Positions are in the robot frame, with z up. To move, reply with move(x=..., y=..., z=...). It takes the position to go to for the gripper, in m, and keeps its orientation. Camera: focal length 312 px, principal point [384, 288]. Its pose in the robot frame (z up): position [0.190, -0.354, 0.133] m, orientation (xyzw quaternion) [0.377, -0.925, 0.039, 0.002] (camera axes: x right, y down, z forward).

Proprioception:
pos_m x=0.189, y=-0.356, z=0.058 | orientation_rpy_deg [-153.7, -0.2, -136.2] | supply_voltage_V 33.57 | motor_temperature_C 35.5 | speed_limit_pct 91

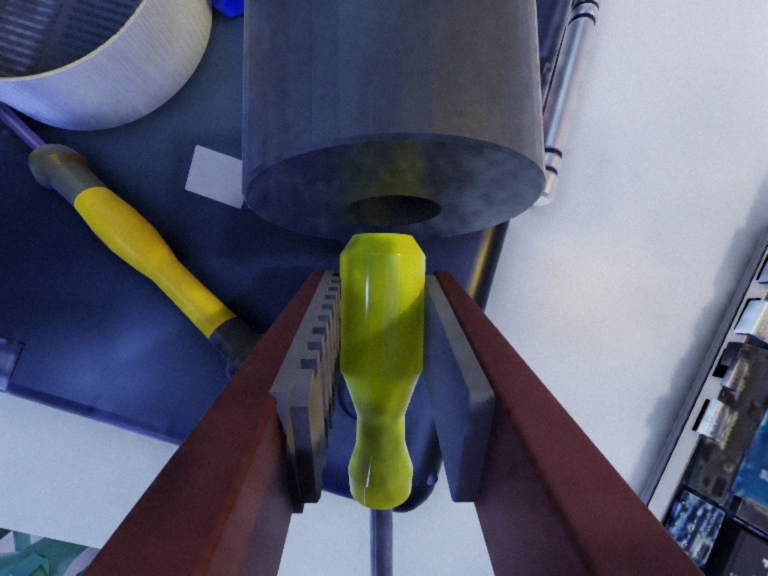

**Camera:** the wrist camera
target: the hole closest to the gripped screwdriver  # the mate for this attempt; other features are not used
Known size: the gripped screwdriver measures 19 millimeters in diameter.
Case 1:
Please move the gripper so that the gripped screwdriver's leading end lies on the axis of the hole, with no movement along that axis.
move(x=0.188, y=-0.357, z=0.060)
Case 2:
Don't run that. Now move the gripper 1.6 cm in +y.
move(x=0.189, y=-0.340, z=0.058)
